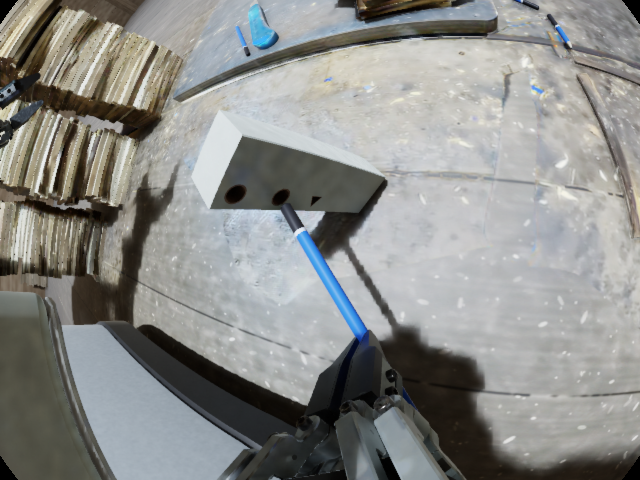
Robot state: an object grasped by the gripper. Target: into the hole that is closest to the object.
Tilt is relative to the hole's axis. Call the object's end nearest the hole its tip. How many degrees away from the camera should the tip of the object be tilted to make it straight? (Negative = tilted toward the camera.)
4.4°

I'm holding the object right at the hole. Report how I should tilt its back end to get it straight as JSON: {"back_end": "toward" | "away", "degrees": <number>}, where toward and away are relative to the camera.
{"back_end": "toward", "degrees": 4.4}

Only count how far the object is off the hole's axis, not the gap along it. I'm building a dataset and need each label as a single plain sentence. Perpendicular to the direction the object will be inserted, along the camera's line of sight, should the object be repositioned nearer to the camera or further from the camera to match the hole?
It should be repositioned nearer to the camera.

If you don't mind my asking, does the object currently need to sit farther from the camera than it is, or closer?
closer

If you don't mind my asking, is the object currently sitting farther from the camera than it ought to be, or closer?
farther

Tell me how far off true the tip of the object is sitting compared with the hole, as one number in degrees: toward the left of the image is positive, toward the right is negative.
-8.1°

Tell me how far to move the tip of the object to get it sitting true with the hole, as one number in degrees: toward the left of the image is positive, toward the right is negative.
8.1°
